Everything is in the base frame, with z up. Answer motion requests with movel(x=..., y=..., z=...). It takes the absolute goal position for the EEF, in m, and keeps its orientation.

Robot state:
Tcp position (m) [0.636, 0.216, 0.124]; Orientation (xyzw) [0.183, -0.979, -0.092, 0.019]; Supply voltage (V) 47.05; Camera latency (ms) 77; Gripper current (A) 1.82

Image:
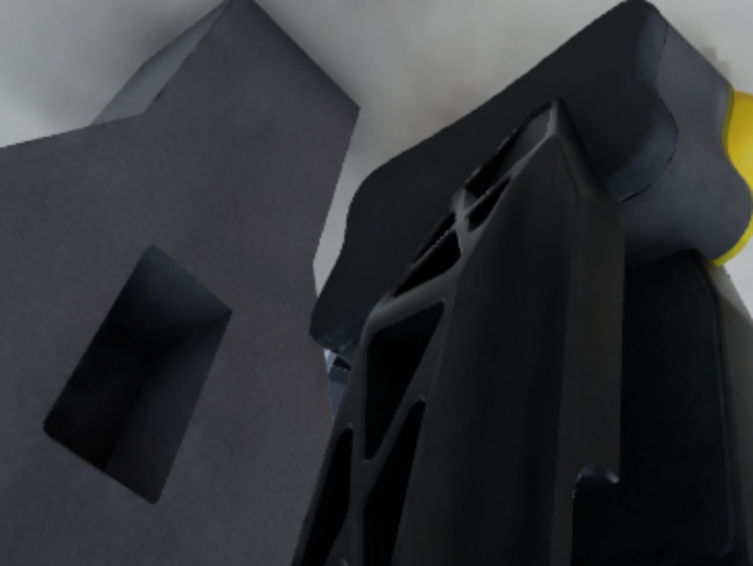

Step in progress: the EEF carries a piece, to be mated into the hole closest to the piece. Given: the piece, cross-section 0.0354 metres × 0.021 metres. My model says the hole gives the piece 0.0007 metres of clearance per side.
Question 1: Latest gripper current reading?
1.82 A

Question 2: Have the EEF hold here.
movel(x=0.636, y=0.216, z=0.124)
